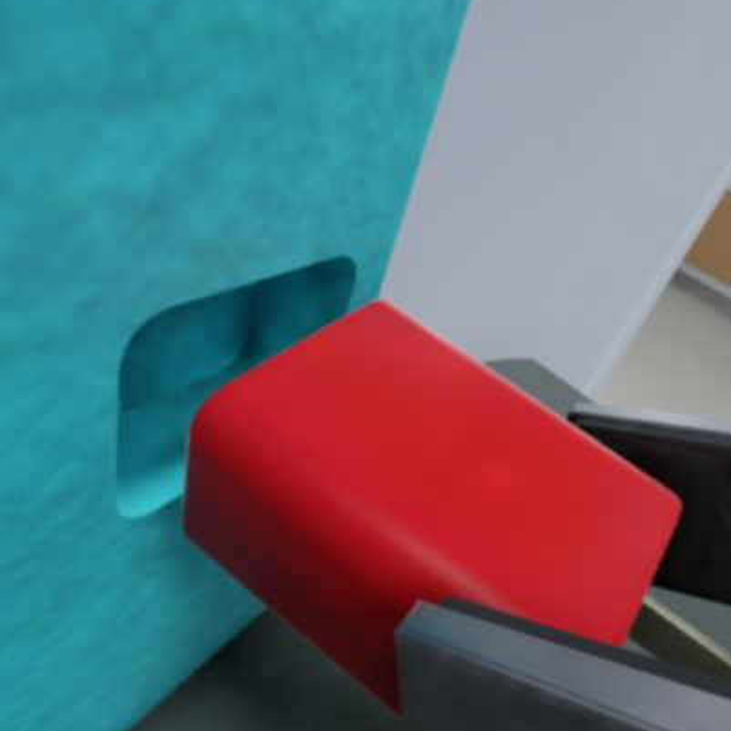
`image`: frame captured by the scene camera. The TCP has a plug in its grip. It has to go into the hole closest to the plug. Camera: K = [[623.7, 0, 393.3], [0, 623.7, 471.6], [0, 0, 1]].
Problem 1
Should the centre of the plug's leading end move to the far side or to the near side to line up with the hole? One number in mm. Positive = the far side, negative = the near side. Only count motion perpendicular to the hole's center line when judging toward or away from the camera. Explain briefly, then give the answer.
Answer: Leading end at (284,409), hole at (248,381)
Gap along the axis ≈ 4.1 mm
Pushed straight in, it lands at (261,393)
Its miss has a component of 17.2 px to the far side
Scale that way ≈ 3.93 px/mm
Offset = 17.2 / 3.93 = 4.4 mm
Answer: -4.4
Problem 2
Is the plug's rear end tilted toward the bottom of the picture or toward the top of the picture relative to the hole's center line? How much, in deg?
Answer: down, 2°
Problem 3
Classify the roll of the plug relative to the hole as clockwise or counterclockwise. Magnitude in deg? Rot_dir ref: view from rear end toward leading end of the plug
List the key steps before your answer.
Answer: Across its leading end, its midline runs from (176,481) to (365,355)
Matched to the hole, that would run from (178,469) to (361,366)
So it's rolled about 7° counterclockwise
Answer: counterclockwise, 7°
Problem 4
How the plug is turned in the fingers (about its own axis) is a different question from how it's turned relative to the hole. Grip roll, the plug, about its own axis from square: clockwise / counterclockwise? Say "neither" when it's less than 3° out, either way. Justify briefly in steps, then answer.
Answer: Across its leading end, its midline runs from (176,481) to (365,355)
Square in the fingers, that would run from (178,468) to (360,367)
So it's rolled about 7° counterclockwise
Answer: counterclockwise
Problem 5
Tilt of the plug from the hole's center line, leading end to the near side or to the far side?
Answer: near side
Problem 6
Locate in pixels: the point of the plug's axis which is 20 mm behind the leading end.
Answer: (407,502)
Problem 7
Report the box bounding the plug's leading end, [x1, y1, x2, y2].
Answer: [173, 283, 388, 544]
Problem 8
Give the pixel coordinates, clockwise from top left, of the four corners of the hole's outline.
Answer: (119,322), (364,248), (318,413), (115,533)
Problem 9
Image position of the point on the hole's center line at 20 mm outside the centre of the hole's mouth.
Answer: (377,469)
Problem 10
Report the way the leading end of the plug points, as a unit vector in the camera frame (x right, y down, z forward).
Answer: [-0.79, -0.59, 0.20]
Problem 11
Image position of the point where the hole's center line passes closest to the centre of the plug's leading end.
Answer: (273,398)
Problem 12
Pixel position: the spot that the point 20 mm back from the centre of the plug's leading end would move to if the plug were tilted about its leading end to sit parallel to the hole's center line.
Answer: (410,495)
